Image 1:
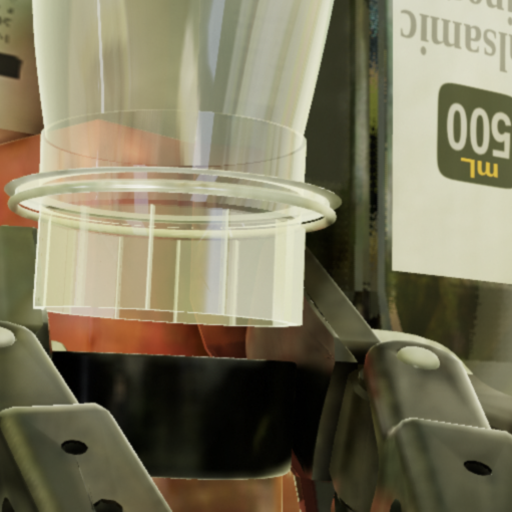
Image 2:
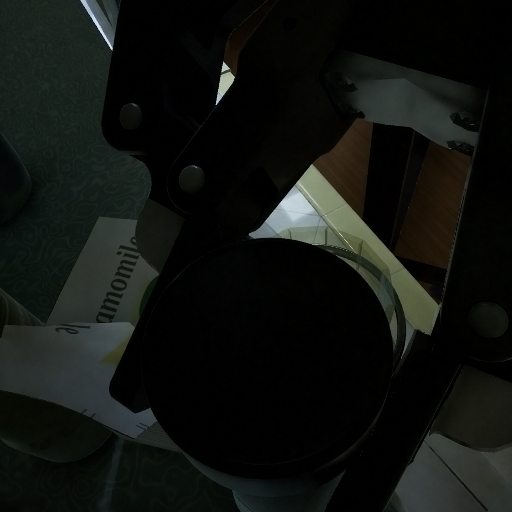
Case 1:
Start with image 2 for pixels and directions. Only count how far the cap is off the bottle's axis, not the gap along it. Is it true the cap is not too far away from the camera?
Yes
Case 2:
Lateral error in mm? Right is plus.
-10.0 mm
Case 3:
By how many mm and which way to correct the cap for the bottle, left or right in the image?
10.0 mm right
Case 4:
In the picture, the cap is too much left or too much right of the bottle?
Too much left
